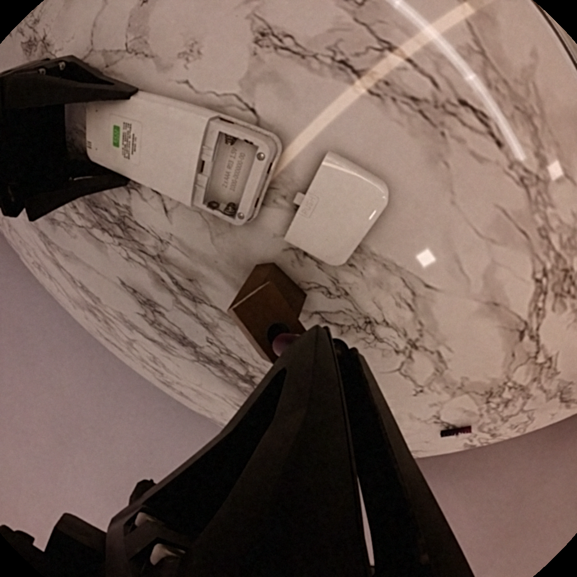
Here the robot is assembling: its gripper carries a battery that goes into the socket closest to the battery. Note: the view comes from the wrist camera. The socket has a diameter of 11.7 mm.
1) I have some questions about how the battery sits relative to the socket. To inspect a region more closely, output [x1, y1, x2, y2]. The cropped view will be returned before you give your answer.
[230, 290, 330, 390]
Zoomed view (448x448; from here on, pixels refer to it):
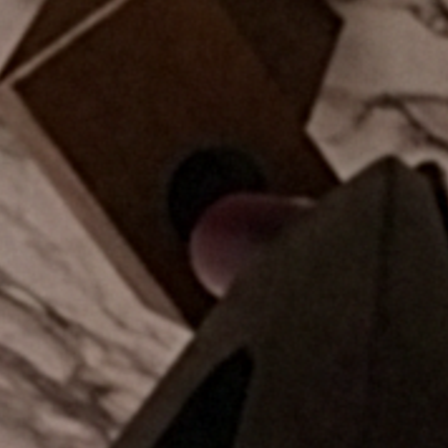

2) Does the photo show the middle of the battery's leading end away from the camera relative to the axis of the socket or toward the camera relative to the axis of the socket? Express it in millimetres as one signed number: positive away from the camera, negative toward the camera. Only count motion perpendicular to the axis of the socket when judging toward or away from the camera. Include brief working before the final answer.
Leading end at (239, 246), socket at (219, 200)
Gap along the axis ≈ 16.7 mm
Pushed straight in, it lands at (189, 234)
Its miss has a component of 22.5 px toward the camera
Scale that way ≈ 8.74 px/mm
Offset = 22.5 / 8.74 = 2.6 mm
Final answer: -2.6

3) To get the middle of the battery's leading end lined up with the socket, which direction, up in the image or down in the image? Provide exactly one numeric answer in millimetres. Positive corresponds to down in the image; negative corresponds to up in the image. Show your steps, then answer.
Leading end at (239, 246), socket at (219, 200)
Gap along the axis ≈ 16.7 mm
Pushed straight in, it lands at (189, 234)
Its miss has a component of 39.0 px down in the image
Scale that way ≈ 9.15 px/mm
Offset = 39.0 / 9.15 = 4.3 mm
Final answer: -4.3

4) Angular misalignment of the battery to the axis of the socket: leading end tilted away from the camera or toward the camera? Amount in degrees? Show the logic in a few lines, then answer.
Leading end at (239, 246)
10 mm back along its center line: (277, 255)
If it were straight, that would be at (275, 255)
The difference has a component of 1.2 px away from the camera
At about 10.7 px/mm, that's 1.2 / 10.7 = 0.1 mm
Its rear end leans asin(0.1 / 10) = 1° that way, so its leading end points toward the camera
Final answer: Toward, 1 degree

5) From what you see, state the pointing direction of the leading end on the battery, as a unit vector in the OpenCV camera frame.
[-0.35, 0.12, 0.93]
